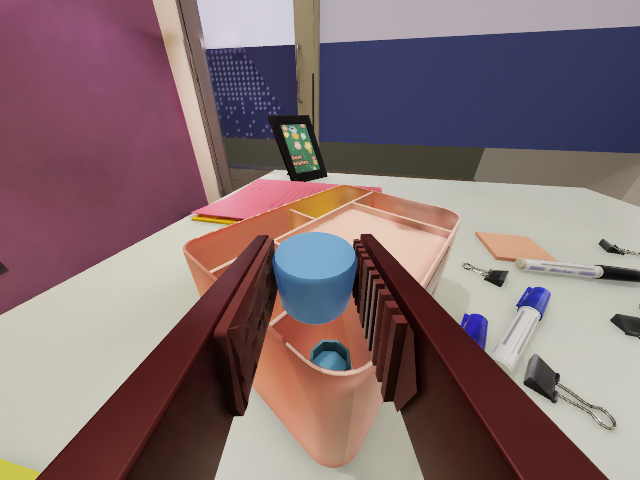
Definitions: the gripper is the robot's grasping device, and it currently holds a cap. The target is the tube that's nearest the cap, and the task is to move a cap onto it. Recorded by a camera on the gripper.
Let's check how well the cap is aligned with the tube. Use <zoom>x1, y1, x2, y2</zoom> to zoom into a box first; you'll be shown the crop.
<zoom>190, 250, 380, 440</zoom>
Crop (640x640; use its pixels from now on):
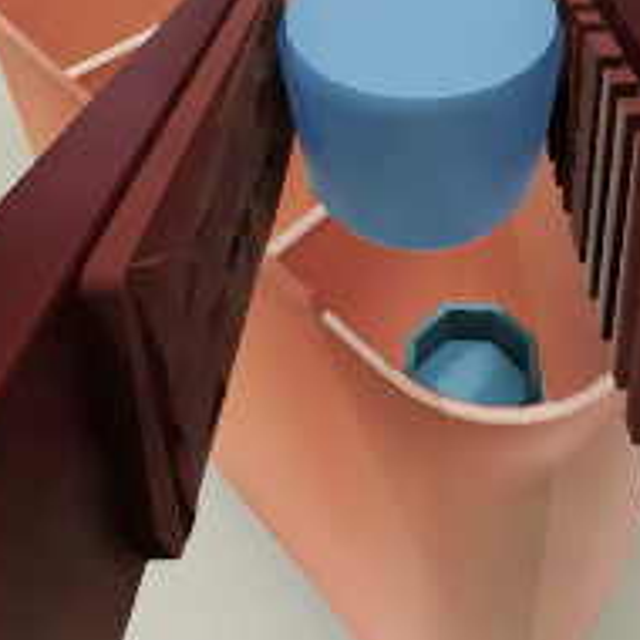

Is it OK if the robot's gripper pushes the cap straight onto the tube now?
No. Shift the cap 7.1 mm right. Then push it straight on.

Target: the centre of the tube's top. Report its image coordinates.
(472, 364)

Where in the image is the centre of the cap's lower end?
(422, 158)

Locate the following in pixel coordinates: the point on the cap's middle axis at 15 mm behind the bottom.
(422, 54)

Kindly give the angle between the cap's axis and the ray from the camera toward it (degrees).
43

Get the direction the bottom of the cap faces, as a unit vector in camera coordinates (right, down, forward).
[-0.01, 0.85, 0.53]

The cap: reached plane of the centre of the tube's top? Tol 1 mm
no

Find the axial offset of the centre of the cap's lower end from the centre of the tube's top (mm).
41.0

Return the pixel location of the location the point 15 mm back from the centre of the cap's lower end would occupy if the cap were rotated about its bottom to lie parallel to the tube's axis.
(422, 52)

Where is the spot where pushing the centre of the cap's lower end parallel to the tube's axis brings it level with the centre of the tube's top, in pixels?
(422, 366)
